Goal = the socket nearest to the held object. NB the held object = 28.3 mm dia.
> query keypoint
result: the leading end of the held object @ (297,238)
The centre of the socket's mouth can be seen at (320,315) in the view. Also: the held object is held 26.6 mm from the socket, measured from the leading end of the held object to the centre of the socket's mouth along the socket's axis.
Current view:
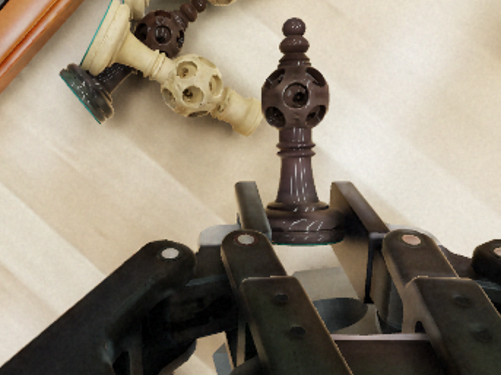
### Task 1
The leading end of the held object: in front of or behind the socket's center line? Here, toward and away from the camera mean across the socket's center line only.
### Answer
in front
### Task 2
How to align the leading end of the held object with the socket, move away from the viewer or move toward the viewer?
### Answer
away
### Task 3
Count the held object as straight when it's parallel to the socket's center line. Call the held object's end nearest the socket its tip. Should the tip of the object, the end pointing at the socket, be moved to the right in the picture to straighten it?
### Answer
Yes
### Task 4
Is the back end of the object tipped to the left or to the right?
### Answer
right
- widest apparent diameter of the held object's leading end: 93 px
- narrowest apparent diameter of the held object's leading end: 16 px
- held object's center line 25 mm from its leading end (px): (295,157)
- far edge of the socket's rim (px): (315,300)
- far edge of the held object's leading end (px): (295,231)
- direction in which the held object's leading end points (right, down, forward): [0.02, 1.00, -0.04]
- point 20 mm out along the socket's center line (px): (302,254)
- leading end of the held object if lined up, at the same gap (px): (296,234)
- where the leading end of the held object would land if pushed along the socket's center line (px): (322,321)
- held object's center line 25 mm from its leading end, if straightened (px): (275,160)
